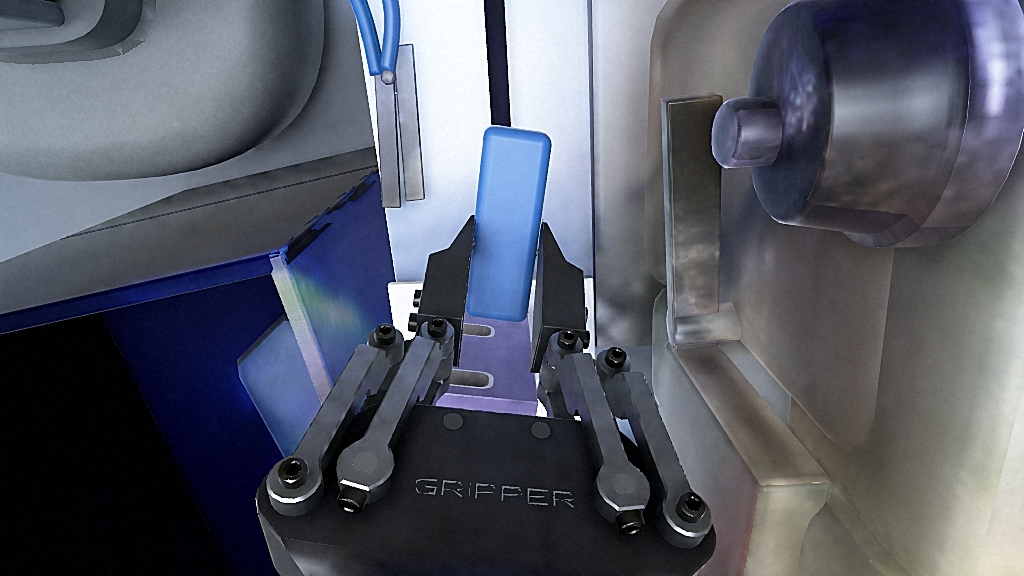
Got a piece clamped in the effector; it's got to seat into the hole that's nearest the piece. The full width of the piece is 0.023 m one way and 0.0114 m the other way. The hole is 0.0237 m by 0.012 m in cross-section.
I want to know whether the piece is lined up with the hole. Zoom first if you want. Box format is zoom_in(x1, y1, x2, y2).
zoom_in(330, 100, 730, 500)
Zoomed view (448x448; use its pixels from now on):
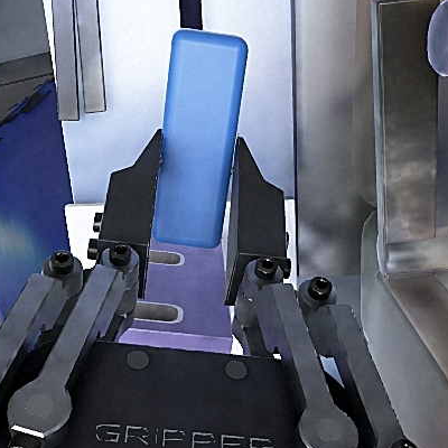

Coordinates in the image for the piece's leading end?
(185, 243)

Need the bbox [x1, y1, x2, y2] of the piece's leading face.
[153, 235, 217, 251]

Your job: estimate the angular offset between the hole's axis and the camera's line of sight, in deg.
61°

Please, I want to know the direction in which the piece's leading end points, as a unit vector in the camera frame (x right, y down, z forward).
[-0.13, 0.94, 0.33]

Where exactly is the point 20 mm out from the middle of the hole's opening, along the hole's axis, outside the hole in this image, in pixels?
(150, 260)

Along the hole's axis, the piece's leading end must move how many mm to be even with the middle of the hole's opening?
31.6 mm

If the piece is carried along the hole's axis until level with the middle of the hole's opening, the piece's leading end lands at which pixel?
(175, 327)

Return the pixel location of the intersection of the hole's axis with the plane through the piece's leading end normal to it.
(153, 229)

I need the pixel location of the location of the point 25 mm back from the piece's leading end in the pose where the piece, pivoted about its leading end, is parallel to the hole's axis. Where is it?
(194, 171)

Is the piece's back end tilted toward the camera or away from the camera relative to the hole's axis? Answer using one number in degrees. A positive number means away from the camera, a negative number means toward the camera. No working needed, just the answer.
1

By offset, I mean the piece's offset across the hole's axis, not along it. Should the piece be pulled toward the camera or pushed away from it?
pushed

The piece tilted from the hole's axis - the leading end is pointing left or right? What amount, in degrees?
0°
